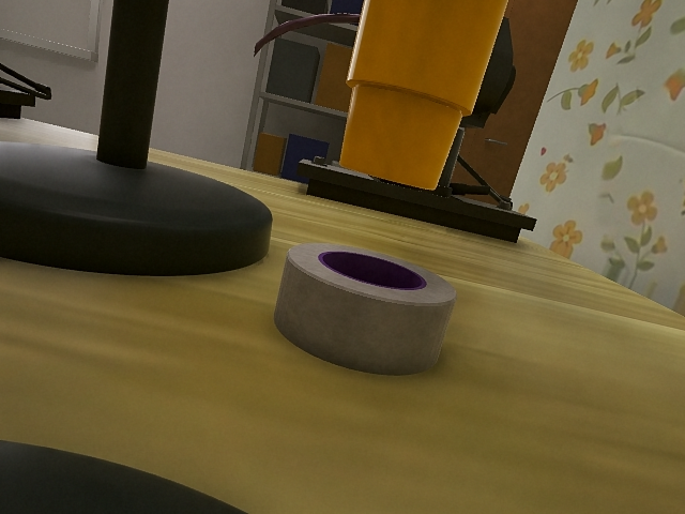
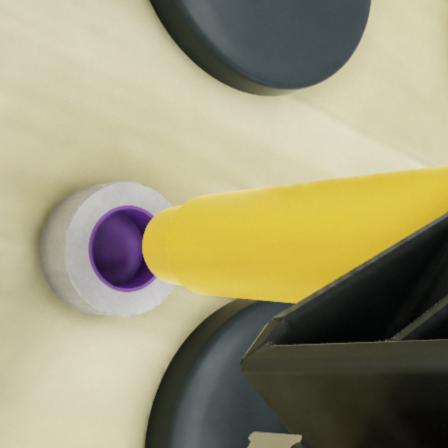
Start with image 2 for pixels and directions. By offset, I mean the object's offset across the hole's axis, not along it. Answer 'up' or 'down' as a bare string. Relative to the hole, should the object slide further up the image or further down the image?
down

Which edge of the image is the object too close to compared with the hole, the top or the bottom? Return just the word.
top

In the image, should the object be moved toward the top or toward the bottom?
Bottom

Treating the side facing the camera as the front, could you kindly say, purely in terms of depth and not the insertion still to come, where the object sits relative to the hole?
Behind it

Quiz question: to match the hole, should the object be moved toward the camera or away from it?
Toward it

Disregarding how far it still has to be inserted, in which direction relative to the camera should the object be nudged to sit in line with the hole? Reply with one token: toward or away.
toward
